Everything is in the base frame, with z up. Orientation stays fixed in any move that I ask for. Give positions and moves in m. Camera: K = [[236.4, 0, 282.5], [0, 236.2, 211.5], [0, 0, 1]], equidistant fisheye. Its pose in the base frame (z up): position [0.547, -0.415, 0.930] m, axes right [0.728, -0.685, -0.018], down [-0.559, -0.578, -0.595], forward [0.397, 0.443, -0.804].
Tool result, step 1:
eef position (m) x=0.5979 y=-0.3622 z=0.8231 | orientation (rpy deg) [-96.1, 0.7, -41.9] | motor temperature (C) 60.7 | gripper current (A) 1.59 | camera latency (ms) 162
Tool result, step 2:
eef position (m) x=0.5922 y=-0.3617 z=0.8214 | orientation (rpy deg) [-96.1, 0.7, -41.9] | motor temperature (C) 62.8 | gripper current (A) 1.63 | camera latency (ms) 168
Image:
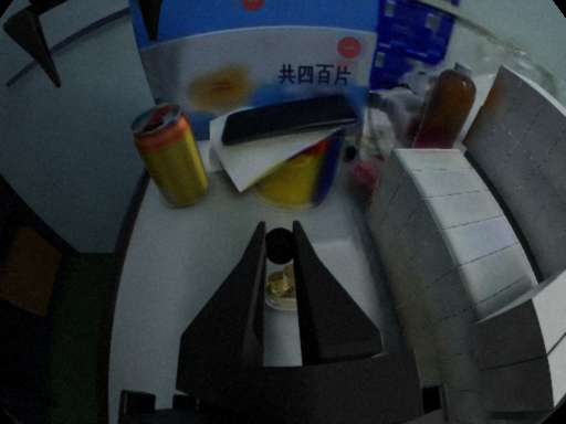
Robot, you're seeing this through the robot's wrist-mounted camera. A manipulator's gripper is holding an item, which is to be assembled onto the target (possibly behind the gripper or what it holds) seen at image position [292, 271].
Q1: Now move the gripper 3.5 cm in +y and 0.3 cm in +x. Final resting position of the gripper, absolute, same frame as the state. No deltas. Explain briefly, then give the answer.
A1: Now at x=0.5922 y=-0.3617 z=0.8214
Move by x=0.0030 y=0.0350 z=0.0000
x: 0.5922 + 0.0030 = 0.5952
y: -0.3617 + 0.0350 = -0.3267
z: 0.8214 + 0.0000 = 0.8214
Answer: x=0.5952 y=-0.3267 z=0.8214

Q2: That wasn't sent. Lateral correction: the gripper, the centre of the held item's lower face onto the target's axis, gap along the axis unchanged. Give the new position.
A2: x=0.5988 y=-0.3648 z=0.8214

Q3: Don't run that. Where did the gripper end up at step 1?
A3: x=0.5979 y=-0.3622 z=0.8231
